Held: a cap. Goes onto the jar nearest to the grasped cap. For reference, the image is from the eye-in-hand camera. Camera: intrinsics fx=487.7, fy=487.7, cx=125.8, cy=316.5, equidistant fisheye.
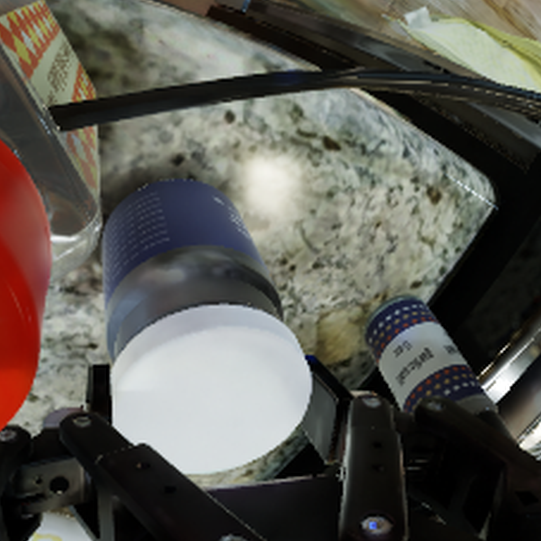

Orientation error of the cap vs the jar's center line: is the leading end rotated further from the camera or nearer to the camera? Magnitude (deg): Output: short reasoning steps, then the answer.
Leading end at (207, 387)
10 mm back along its center line: (212, 409)
If it were straight, that would be at (213, 411)
The difference has a component of 2.2 px nearer to the camera
At about 1.88 px/mm, that's 2.2 / 1.88 = 1.2 mm
Its back end leans asin(1.2 / 10) = 7° that way, so its leading end points further from the camera
=> 7° further
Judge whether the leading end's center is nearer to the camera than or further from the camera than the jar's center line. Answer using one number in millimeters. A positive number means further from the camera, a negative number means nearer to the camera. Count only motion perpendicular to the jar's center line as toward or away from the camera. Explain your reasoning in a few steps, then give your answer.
Leading end at (207, 387), jar at (204, 368)
Gap along the axis ≈ 5.4 mm
Pushed straight on, it lands at (204, 375)
Its miss has a component of 7.1 px further from the camera
Scale that way ≈ 1.96 px/mm
Offset = 7.1 / 1.96 = 3.6 mm
=> 3.6
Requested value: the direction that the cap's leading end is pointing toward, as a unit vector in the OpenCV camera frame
[-0.03, -0.57, 0.82]
